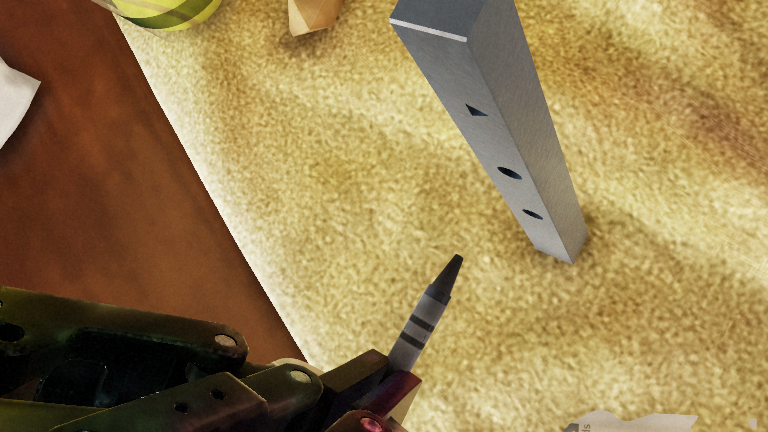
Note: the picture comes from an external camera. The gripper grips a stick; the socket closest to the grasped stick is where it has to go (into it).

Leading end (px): (460,254)
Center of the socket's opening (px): (509,173)
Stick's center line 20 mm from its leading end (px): (426,314)
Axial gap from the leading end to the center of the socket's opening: 28 mm
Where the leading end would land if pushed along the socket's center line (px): (502,170)
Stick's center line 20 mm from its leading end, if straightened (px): (429,316)
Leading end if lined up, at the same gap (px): (467,257)
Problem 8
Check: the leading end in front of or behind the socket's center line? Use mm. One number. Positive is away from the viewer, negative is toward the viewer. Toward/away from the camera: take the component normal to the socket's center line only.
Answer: 1
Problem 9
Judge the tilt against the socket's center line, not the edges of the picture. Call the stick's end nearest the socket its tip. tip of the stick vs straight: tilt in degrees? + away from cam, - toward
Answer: -2.7°
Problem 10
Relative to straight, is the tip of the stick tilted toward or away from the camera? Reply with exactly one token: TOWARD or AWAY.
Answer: TOWARD
